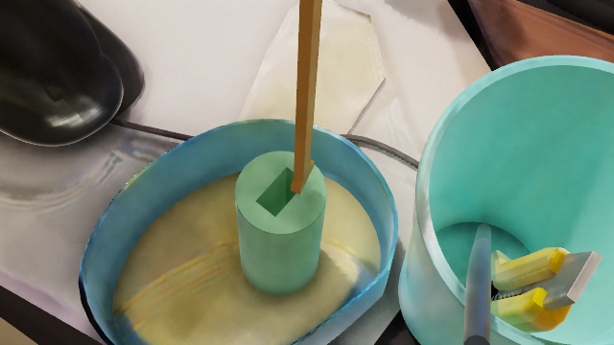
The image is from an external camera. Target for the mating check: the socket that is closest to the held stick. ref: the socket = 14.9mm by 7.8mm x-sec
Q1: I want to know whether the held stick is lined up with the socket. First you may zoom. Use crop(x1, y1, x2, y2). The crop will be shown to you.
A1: crop(220, 100, 360, 240)
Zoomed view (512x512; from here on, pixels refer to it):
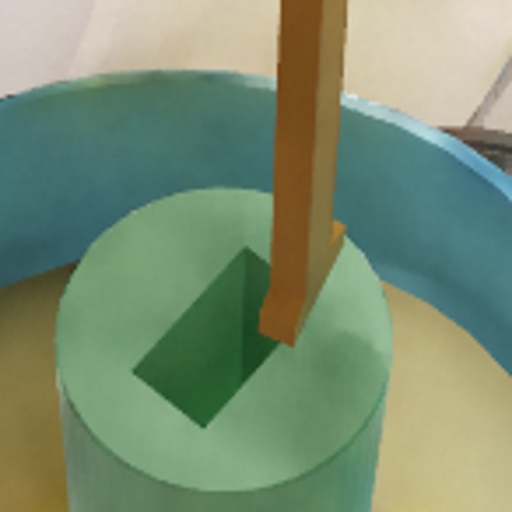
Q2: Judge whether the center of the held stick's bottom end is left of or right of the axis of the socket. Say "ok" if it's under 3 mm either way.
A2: right
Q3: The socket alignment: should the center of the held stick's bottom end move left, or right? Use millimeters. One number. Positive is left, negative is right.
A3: 6
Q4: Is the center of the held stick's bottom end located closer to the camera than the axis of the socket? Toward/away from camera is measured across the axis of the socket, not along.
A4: yes
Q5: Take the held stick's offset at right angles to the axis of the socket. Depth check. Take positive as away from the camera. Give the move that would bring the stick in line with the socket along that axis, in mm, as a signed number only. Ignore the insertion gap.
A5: +1
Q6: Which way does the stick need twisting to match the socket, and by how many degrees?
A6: Clockwise, 15°
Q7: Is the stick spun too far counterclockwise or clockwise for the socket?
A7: Counterclockwise
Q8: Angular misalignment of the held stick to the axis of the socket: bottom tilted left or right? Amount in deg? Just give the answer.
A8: 0°
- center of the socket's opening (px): (224, 336)
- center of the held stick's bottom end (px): (301, 288)
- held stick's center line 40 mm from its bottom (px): (316, 29)
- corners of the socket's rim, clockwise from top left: (245, 245), (319, 300), (203, 429), (129, 373)
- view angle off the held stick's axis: 26°
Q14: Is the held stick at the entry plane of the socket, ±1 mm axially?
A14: no
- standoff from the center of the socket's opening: 11 mm
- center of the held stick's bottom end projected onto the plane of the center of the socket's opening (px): (297, 348)
